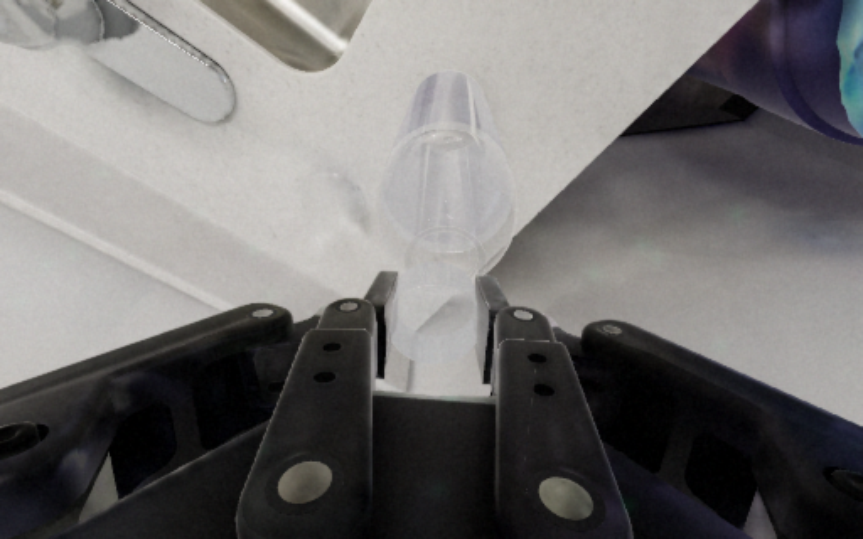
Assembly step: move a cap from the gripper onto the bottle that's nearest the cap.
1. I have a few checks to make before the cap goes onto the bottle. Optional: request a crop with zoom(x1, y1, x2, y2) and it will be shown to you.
zoom(340, 180, 540, 380)
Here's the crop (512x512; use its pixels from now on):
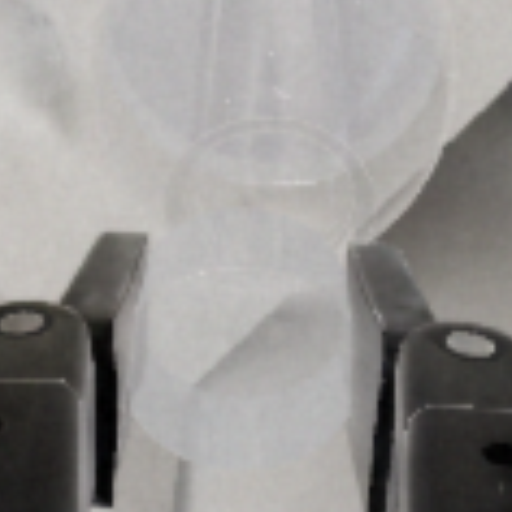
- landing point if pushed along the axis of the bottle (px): [248, 211]
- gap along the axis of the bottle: 23 mm
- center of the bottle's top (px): [268, 215]
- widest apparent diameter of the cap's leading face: 217 px
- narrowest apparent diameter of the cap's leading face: 190 px
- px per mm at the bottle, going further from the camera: 5.3
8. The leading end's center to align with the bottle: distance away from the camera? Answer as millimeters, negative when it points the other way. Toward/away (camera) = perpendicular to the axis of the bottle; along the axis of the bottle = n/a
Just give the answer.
0
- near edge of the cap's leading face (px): [246, 206]
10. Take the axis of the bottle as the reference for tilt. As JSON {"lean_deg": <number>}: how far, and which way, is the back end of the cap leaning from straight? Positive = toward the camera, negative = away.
{"lean_deg": 12}
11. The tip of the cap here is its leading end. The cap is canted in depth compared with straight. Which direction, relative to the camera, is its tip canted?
Away from the camera
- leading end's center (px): [243, 306]
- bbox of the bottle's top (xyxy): [162, 123, 374, 297]
